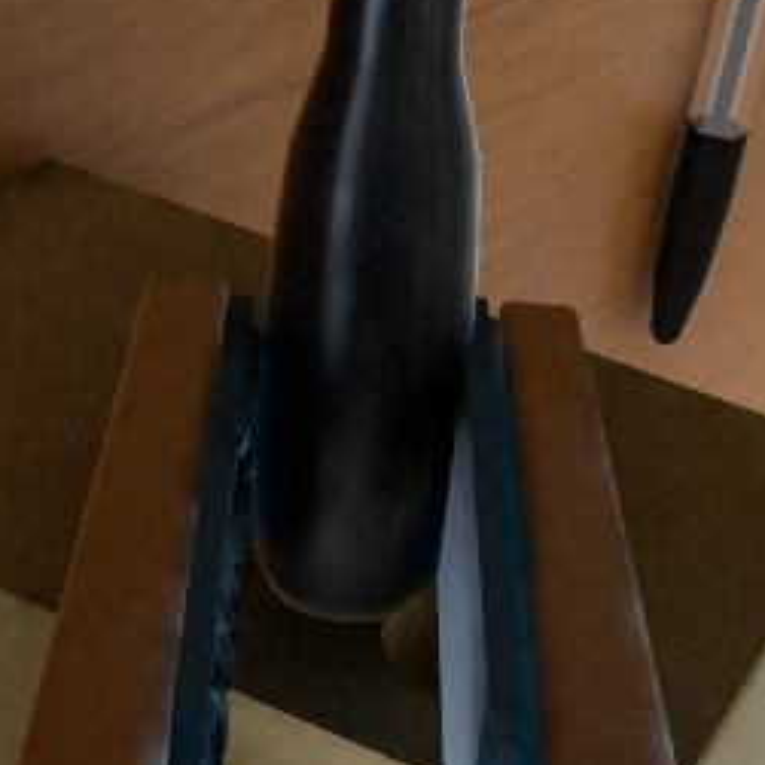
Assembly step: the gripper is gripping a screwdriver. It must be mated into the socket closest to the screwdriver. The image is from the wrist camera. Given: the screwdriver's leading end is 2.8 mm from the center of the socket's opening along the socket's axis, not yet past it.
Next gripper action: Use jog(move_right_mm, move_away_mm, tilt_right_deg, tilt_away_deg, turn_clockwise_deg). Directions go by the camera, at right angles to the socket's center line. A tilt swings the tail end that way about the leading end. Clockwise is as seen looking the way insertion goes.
jog(11.3, -0.2, 1, -9, 0)
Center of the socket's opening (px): [486, 638]
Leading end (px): [345, 593]
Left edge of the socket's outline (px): [382, 627]
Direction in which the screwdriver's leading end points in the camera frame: [-0.10, 0.92, 0.37]
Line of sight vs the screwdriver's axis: 59°
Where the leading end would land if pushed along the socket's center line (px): [342, 620]
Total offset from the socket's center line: 1.13 cm
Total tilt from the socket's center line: 9°
